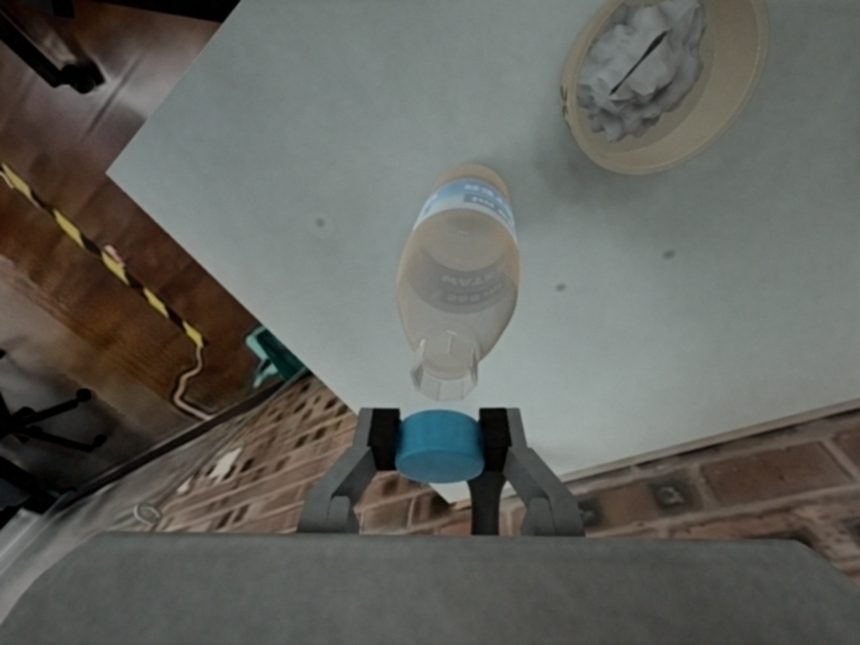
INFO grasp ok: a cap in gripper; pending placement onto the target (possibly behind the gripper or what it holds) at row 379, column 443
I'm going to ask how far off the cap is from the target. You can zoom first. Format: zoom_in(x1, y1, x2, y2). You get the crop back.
zoom_in(330, 300, 540, 510)
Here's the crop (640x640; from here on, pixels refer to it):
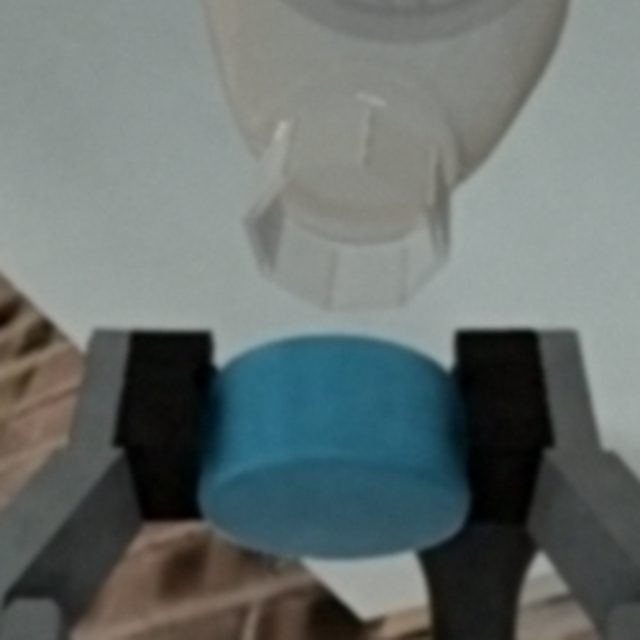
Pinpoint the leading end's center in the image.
(334, 393)
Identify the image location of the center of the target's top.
(345, 241)
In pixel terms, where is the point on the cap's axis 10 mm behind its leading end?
(333, 473)
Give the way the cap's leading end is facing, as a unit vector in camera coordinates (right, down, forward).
[0.02, -0.74, 0.68]
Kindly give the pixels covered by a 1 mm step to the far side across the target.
6.0
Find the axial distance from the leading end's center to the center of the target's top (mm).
10.4 mm
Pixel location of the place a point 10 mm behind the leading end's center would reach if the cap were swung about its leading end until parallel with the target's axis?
(324, 462)
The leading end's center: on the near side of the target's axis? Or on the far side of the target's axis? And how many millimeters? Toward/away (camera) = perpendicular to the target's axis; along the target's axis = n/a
Far side, 15.6 mm
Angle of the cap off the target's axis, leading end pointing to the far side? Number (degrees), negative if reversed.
-12.7
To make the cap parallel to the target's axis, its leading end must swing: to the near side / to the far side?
Far side
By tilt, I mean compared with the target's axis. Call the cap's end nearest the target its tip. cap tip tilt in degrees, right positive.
-7.1
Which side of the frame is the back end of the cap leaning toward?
Right
